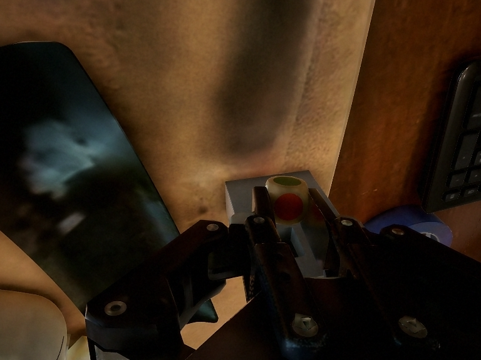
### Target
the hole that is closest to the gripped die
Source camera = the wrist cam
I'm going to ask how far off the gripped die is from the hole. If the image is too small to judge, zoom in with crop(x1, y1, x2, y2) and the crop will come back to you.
crop(230, 150, 370, 290)
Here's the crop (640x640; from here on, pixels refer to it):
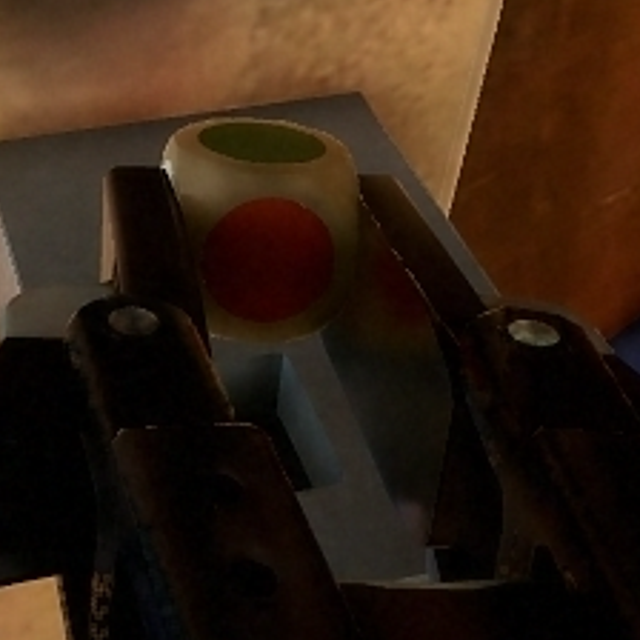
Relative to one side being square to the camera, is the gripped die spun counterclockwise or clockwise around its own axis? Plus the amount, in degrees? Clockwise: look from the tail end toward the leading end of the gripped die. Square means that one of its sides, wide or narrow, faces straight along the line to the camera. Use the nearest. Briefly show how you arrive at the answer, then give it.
Across its leading end, its midline runs from (159, 304) to (329, 310)
Square to the camera, that would run from (159, 297) to (331, 317)
So it's rolled about 11° counterclockwise
Answer: 11 deg counterclockwise
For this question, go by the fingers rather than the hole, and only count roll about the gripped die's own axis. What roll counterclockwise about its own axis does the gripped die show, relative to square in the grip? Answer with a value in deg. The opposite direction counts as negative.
-1
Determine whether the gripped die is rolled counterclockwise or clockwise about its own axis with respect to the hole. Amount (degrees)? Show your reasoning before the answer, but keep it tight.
Across its leading end, its midline runs from (159, 304) to (329, 310)
Matched to the hole, that would run from (162, 311) to (324, 303)
So it's rolled about 11° clockwise
Answer: 11 deg clockwise
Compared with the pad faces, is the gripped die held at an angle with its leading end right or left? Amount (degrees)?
0 deg
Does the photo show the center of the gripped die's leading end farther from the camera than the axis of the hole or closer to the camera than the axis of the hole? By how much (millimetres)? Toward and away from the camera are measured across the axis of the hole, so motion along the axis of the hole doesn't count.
5.1 mm closer
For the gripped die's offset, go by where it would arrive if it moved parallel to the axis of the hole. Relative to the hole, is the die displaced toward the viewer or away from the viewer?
Toward the viewer
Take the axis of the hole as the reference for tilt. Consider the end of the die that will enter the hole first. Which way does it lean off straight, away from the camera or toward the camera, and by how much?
Toward the camera, 19°
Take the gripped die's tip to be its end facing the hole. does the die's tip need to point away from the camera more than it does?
yes
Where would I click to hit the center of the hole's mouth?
(231, 428)
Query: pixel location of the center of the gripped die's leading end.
(244, 307)
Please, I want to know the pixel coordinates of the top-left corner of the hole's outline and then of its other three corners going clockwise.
(122, 378), (285, 351), (349, 482), (171, 515)
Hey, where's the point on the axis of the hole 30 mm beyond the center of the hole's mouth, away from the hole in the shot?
(248, 260)
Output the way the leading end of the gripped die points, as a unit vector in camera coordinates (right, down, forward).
[-0.05, 0.95, 0.31]
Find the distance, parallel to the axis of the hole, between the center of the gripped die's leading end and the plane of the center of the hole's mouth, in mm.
27.0 mm
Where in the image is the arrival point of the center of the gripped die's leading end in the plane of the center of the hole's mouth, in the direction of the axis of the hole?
(229, 457)
